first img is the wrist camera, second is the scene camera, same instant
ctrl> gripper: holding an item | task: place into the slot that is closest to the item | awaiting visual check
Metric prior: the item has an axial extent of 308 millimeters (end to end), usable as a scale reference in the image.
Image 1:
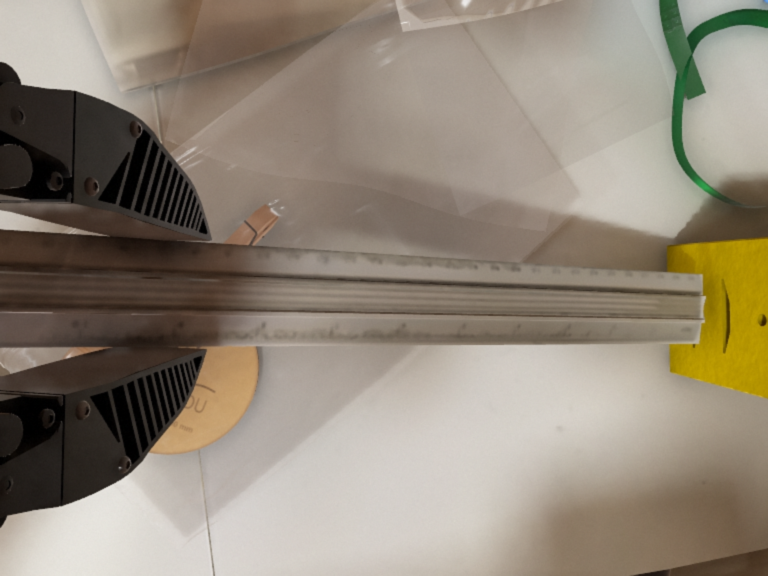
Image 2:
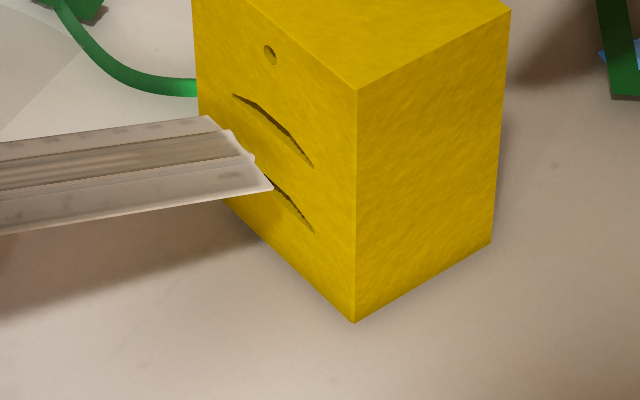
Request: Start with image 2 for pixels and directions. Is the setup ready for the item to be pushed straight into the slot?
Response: Not yet. Swing the item's rear end 16° down in the image and 11° away from the camera, pivoting on its leading end. Move the item 1.5 mm up in the image and 6.6 mm toward the camera. Then guide it straight in.
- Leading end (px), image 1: (702, 309)
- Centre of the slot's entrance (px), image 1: (726, 316)
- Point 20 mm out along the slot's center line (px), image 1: (684, 318)
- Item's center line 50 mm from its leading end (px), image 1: (621, 306)
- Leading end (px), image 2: (240, 148)
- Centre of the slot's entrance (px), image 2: (272, 124)
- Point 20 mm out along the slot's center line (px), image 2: (205, 159)
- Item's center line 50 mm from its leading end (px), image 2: (63, 174)
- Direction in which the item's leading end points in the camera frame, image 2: [0.79, -0.14, 0.59]
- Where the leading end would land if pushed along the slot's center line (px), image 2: (265, 135)
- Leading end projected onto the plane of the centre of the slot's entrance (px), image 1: (717, 308)

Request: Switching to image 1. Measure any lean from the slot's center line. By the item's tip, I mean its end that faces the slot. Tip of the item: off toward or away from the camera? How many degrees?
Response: Away, 19°

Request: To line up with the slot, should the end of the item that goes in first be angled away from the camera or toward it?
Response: toward
